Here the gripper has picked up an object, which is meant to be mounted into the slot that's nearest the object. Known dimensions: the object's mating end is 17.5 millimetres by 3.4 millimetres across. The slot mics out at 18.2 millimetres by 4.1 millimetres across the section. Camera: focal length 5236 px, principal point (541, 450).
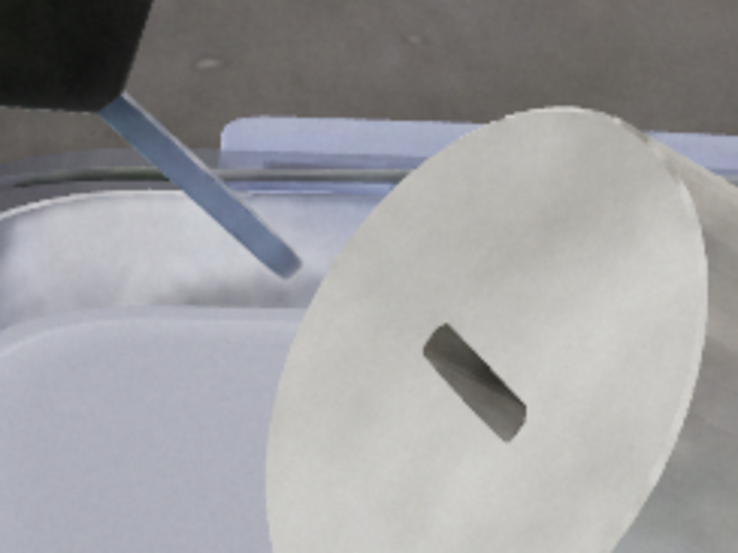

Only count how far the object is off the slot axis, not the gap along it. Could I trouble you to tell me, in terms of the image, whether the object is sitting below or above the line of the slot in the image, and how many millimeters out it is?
Above, 2.1 mm
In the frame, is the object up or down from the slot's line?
It's up from the line in the frame.
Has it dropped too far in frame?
No
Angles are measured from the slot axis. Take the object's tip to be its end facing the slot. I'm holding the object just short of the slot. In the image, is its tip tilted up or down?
Down
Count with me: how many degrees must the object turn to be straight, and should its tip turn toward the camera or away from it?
5.7 degrees, toward the camera.
